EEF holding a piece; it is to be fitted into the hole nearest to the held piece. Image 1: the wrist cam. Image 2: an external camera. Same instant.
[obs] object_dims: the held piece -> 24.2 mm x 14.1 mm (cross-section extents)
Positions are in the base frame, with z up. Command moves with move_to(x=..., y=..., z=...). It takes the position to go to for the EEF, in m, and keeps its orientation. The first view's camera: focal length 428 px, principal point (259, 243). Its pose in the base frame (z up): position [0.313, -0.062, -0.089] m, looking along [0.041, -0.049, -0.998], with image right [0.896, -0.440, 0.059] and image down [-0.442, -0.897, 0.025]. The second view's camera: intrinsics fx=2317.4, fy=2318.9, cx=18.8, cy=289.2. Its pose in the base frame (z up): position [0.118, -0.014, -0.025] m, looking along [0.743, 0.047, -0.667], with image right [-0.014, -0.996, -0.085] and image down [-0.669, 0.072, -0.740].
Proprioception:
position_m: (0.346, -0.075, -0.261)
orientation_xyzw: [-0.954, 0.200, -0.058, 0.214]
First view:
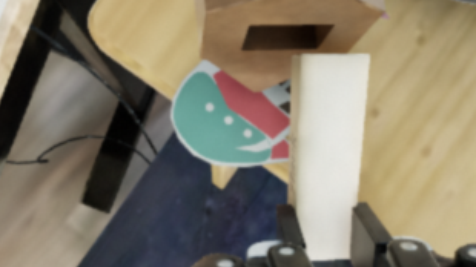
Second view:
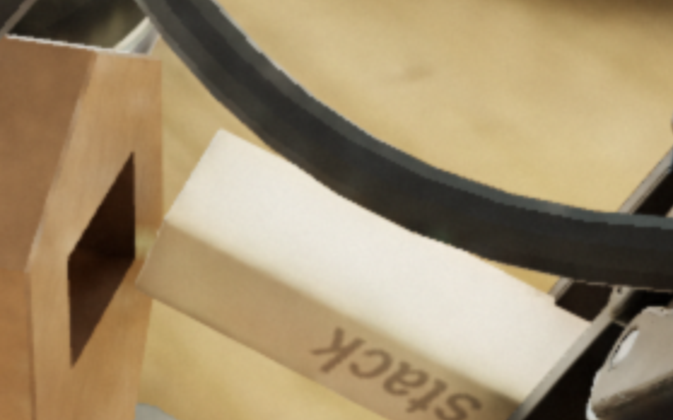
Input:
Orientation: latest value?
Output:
[-0.954, 0.200, -0.058, 0.214]
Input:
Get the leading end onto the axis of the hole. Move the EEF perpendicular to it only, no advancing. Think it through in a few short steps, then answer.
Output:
Now at (0.346, -0.075, -0.261)
Move by (-0.014, 0.005, 0.002)
x: 0.346 - 0.014 = 0.332
y: -0.075 + 0.005 = -0.070
z: -0.261 + 0.002 = -0.259
Answer: move_to(x=0.332, y=-0.070, z=-0.259)
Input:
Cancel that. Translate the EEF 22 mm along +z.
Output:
move_to(x=0.346, y=-0.075, z=-0.239)
